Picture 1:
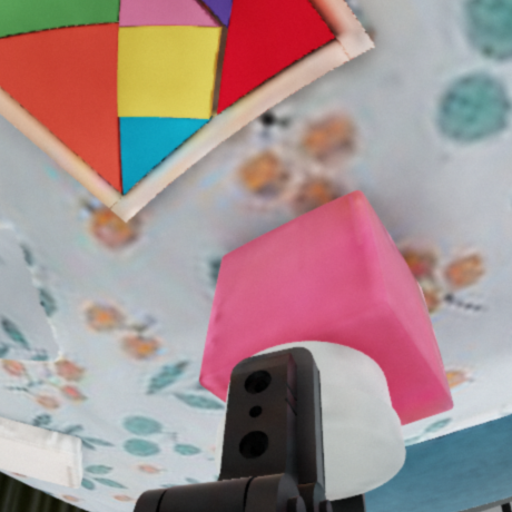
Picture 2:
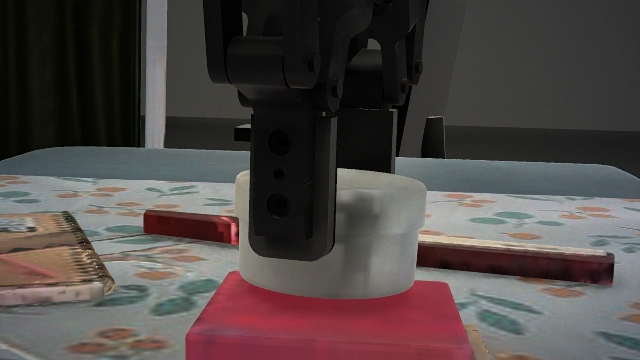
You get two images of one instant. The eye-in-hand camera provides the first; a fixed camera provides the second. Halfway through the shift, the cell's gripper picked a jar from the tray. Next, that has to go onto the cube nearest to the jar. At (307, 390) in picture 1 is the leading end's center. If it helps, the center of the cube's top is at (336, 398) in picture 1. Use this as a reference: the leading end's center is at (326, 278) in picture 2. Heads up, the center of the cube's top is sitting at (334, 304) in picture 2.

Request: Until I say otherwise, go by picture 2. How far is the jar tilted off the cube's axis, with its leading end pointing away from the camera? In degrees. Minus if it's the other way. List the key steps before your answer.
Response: If it were straight, the jar would be seen about 76° from end-on
It's seen about 77° from end-on
Its rear end leans 77 - 76 = 1° away from the camera, so its leading end points toward the camera
=> -1
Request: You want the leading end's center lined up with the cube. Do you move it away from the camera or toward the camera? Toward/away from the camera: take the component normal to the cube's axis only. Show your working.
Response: Picture 2: leading end at (326, 278), cube at (334, 304)
Picture 1: leading end at (307, 390), cube at (336, 398)
Let g be the gap along the axis, d the offset away from picture 2's camera, and s the offset to the right in picture 2
s ≈ -2.7 mm
In picture 2 it looks 7.3 mm out along the axis: 0.96 g + 0.27 d = 7.3
In picture 1 it looks -3.6 mm out along the axis: 0.83 g - 0.49 d - 0.27 s = -3.6
Solving: g = 3.5 mm, d = 14.7 mm
=> Toward
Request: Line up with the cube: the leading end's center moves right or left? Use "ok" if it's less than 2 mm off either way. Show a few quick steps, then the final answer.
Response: Leading end at (326, 278), cube at (334, 304)
Gap along the axis ≈ 3.5 mm
Pushed straight on, it lands at (325, 290)
Its miss has a component of 9.5 px left
Scale that way ≈ 3.48 px/mm
Offset = 9.5 / 3.48 = 2.7 mm
=> Right
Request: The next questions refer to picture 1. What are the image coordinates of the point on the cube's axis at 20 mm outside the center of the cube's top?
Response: (341, 447)
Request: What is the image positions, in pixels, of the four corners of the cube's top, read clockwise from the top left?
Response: (196, 383), (395, 298), (455, 410), (300, 458)
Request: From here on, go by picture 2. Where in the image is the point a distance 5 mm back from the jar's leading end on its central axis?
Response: (326, 262)
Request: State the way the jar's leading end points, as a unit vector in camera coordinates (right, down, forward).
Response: [-0.05, 0.99, 0.13]
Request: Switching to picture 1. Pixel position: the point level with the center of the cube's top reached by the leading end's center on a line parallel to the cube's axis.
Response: (307, 381)
